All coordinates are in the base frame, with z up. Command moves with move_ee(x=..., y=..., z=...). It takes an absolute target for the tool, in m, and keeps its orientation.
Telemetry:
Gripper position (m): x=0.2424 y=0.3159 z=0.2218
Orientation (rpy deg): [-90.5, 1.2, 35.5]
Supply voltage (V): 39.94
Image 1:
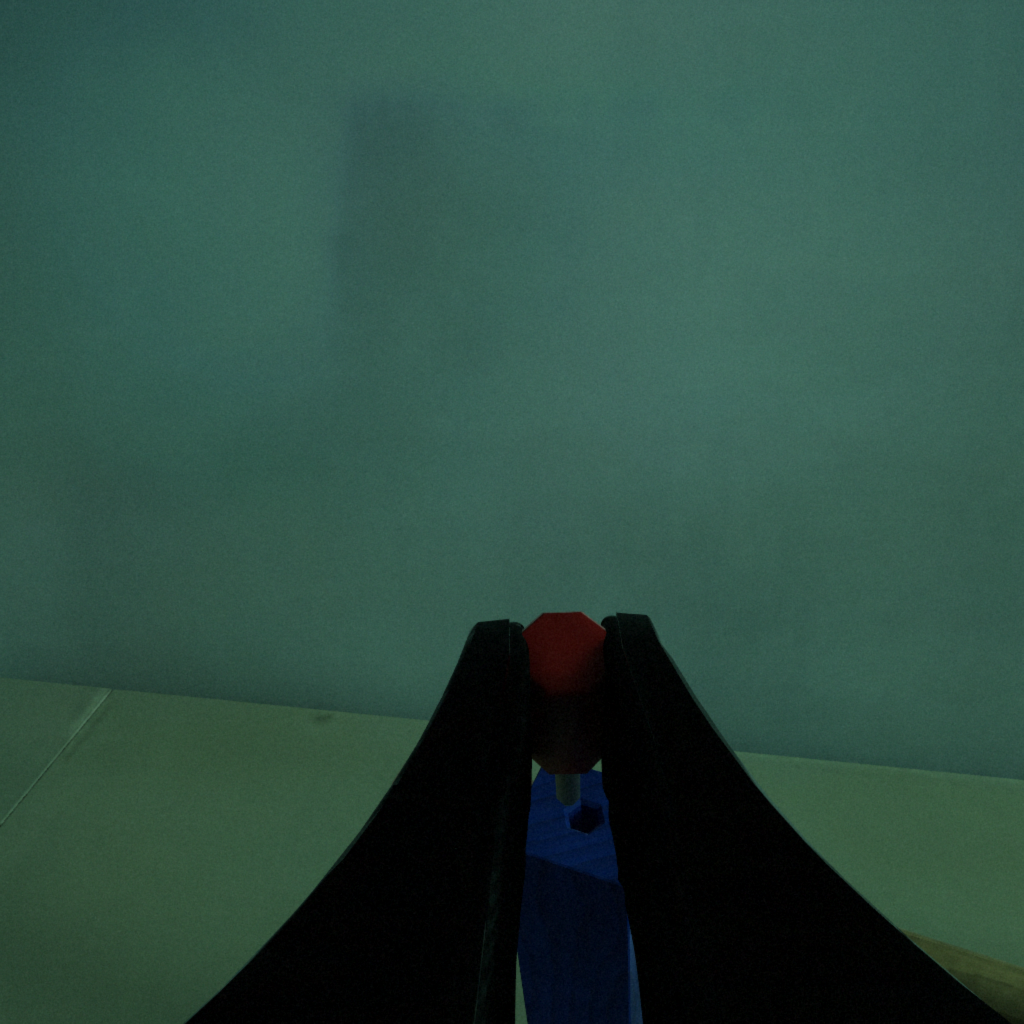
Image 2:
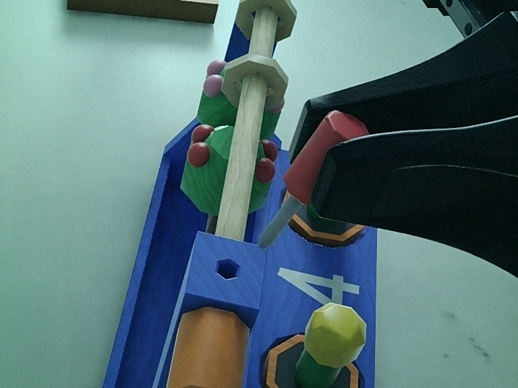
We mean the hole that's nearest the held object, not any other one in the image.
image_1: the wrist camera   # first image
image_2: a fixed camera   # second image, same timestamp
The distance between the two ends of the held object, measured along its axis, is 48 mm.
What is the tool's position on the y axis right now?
0.3159 m
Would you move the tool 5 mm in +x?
move_ee(x=0.2474, y=0.3159, z=0.2218)
